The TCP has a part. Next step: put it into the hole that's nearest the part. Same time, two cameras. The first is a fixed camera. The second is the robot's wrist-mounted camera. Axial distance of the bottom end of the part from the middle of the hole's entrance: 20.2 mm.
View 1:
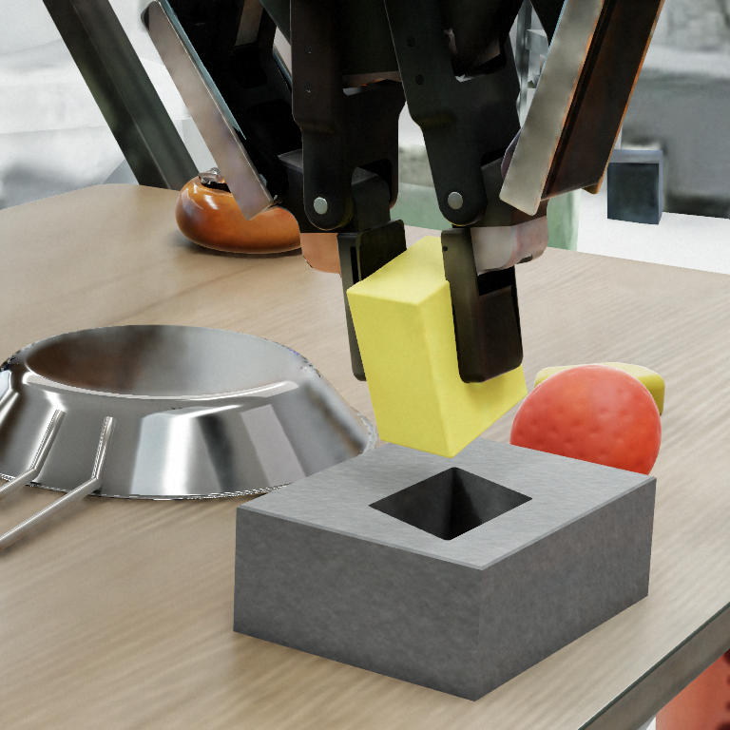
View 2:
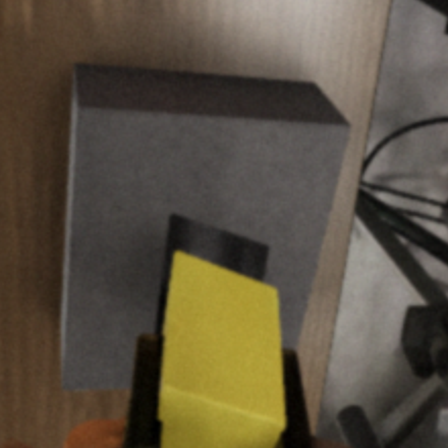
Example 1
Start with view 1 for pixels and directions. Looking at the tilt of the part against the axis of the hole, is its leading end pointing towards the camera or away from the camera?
away

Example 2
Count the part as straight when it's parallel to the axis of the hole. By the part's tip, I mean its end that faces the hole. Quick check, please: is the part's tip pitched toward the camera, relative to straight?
No
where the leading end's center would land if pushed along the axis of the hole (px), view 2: (203, 278)

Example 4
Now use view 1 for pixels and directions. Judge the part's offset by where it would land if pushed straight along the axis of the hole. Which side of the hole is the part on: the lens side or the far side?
the far side

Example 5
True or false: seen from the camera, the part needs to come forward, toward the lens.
True
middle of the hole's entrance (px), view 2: (211, 292)
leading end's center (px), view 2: (216, 322)

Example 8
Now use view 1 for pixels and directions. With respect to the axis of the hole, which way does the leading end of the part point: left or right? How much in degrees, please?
14 degrees right

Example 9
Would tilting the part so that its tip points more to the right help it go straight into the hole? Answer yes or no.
no
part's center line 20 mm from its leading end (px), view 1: (438, 344)
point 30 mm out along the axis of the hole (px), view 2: (232, 361)
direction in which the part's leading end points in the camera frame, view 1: [0.21, 0.92, 0.32]
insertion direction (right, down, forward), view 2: [-0.21, -0.50, 0.84]
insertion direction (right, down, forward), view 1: [-0.04, 0.96, 0.26]
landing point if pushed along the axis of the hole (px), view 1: (450, 494)
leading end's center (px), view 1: (454, 418)
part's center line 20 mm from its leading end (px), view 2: (214, 385)
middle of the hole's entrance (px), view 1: (451, 502)

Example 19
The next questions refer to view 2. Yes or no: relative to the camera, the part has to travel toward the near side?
No
